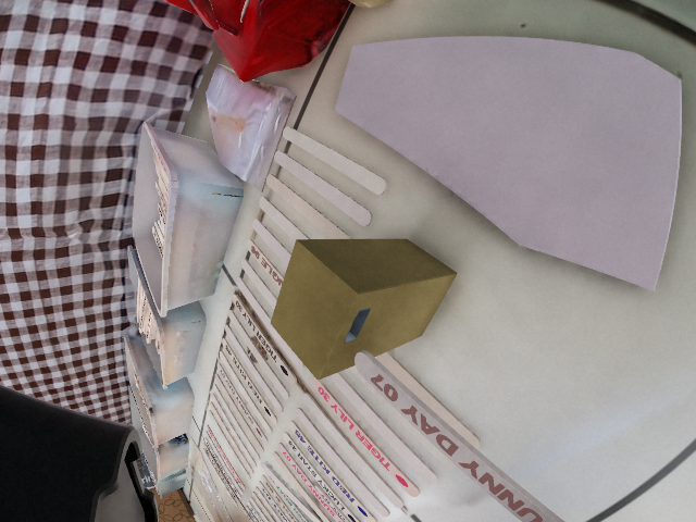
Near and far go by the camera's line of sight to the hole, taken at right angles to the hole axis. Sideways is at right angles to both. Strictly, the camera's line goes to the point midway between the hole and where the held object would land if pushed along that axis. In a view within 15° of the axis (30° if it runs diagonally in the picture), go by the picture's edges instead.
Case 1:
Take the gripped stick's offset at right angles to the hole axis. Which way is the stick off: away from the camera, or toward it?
away

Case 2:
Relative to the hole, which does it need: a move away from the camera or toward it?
toward

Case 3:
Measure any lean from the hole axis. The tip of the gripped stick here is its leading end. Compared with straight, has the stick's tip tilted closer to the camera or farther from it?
Farther from the camera.

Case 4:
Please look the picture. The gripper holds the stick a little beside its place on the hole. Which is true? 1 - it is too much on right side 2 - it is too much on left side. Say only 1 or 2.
2

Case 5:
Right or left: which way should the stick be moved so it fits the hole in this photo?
right

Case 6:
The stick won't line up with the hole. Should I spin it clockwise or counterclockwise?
Spin it 12° clockwise.

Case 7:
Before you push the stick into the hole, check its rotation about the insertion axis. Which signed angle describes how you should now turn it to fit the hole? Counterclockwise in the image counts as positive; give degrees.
-12°

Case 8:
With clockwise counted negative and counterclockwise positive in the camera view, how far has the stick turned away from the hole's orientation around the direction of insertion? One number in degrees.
+12°
